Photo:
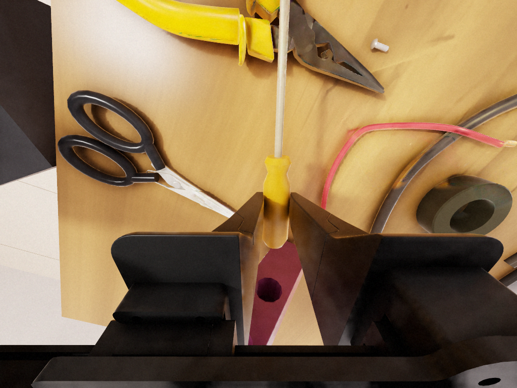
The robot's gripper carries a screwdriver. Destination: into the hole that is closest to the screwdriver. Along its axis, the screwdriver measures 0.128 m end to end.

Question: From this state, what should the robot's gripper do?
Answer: Tilt the screwdriver's back end 5° right and 2° towards the camera, pivoting on its leading end. Shift the screwdriver 0.0012 m right and 0.0077 m towards the camera. Then guide it straight in.
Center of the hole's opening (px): [268, 289]
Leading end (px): [274, 244]
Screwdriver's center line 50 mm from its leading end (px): [277, 171]
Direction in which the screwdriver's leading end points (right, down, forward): [0.00, 0.92, 0.39]
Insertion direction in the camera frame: [-0.09, 0.89, 0.45]
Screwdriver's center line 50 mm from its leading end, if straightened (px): [285, 173]
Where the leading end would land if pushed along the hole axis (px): [268, 279]
